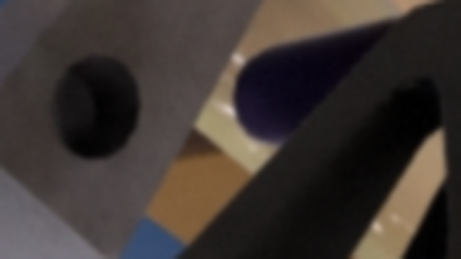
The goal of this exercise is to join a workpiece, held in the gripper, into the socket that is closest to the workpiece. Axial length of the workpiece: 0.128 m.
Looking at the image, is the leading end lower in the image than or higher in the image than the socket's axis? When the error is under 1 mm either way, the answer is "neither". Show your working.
Leading end at [262, 98], socket at [98, 105]
Gap along the axis ≈ 30.6 mm
Pushed straight in, it lands at [117, 130]
Its miss has a component of 28.3 px down in the image
Scale that way ≈ 6.77 px/mm
Offset = 28.3 / 6.77 = 4.2 mm
=> Lower
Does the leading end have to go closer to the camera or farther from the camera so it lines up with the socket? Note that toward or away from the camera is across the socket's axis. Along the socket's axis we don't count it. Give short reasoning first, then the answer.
Leading end at [262, 98], socket at [98, 105]
Gap along the axis ≈ 30.6 mm
Pushed straight in, it lands at [117, 130]
Its miss has a component of 16.3 px farther from the camera
Scale that way ≈ 5.71 px/mm
Offset = 16.3 / 5.71 = 2.9 mm
=> Closer
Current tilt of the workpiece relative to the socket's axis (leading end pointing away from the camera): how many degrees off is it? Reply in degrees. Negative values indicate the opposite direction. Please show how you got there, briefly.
If it were straight, the workpiece would be seen about 47° from end-on
It's seen about 42° from end-on
Its tail end leans 47 - 42 = 5° closer to the camera, so its leading end points farther from the camera
=> +5
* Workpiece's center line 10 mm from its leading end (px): [314, 88]
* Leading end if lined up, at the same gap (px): [242, 70]
